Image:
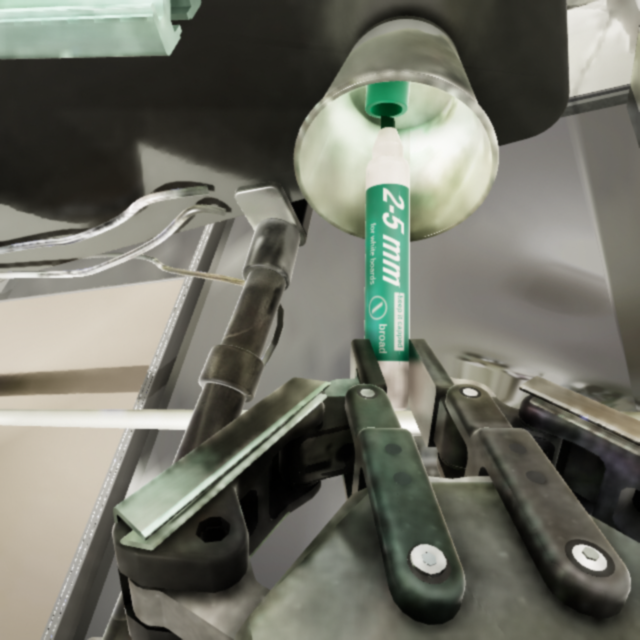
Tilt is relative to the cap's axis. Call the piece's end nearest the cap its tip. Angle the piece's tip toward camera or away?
toward

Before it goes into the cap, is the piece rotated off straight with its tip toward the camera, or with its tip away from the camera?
It's rotated with its tip away from the camera.

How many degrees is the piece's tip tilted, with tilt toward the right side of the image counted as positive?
-2°

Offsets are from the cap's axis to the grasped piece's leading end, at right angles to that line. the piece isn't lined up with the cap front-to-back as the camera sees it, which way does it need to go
forward, toward the camera
